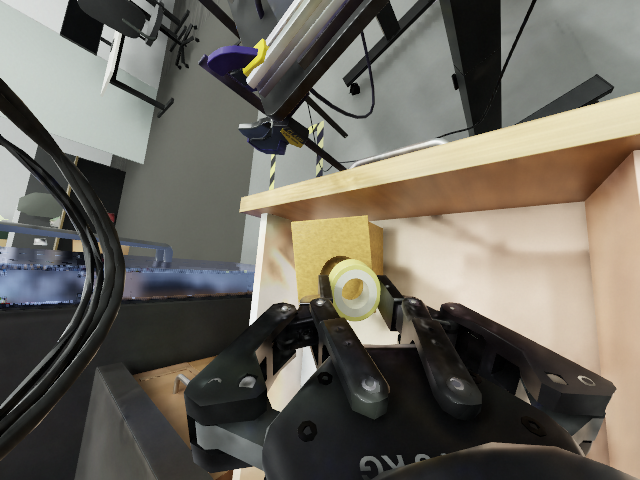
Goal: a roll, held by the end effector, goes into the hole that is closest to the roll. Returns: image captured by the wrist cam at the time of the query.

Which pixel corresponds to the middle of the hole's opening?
(341, 281)
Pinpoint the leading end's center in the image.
(350, 285)
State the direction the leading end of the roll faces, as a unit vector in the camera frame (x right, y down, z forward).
[-0.06, -0.15, 0.99]
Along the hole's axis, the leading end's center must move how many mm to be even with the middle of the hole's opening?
Can't tell exactly when looking along the axis: probably 24 to 45 mm. A side view would settle it.
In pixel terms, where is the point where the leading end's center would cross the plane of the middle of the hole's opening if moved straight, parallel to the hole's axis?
(344, 279)
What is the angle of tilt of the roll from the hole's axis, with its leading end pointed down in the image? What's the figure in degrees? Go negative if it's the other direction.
-8
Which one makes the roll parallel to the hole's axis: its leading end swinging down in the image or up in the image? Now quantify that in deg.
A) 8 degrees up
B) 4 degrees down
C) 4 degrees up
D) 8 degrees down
D
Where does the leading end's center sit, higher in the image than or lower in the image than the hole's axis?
higher
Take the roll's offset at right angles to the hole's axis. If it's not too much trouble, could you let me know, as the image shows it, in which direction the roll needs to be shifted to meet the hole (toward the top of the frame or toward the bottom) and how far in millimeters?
Toward the bottom of the frame, 1.6 mm
